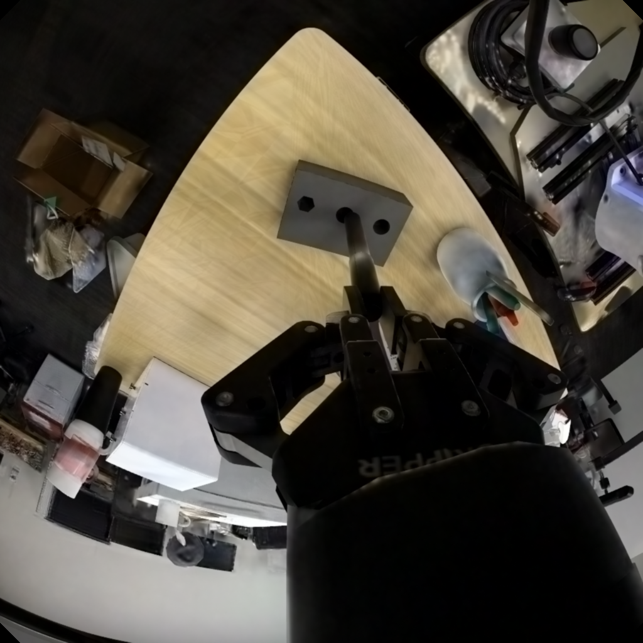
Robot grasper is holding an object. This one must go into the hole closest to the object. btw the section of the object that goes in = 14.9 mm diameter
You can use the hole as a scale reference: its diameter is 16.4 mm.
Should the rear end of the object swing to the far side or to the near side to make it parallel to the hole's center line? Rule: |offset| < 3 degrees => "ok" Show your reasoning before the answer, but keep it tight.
If it were straight, the object would be seen about 24° from end-on
It's seen about 22° from end-on
Its rear end leans 24 - 22 = 2° to the near side, so its leading end points to the far side
Final answer: ok

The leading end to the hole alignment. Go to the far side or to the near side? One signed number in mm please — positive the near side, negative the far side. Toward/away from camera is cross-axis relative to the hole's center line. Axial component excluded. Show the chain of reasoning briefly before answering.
Leading end at (352,219), hole at (344,215)
Gap along the axis ≈ 2.8 mm
Pushed straight in, it lands at (351,218)
Its miss has a component of 4.3 px to the far side
Scale that way ≈ 0.99 px/mm
Offset = 4.3 / 0.99 = 4.3 mm
Final answer: 4.3

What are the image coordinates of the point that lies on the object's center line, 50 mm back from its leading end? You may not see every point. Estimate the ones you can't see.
(357,243)

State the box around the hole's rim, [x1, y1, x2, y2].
[335, 207, 353, 223]

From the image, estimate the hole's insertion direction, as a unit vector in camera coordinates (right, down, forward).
[-0.01, -0.68, 0.73]

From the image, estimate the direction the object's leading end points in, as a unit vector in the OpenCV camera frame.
[0.01, -0.65, 0.76]
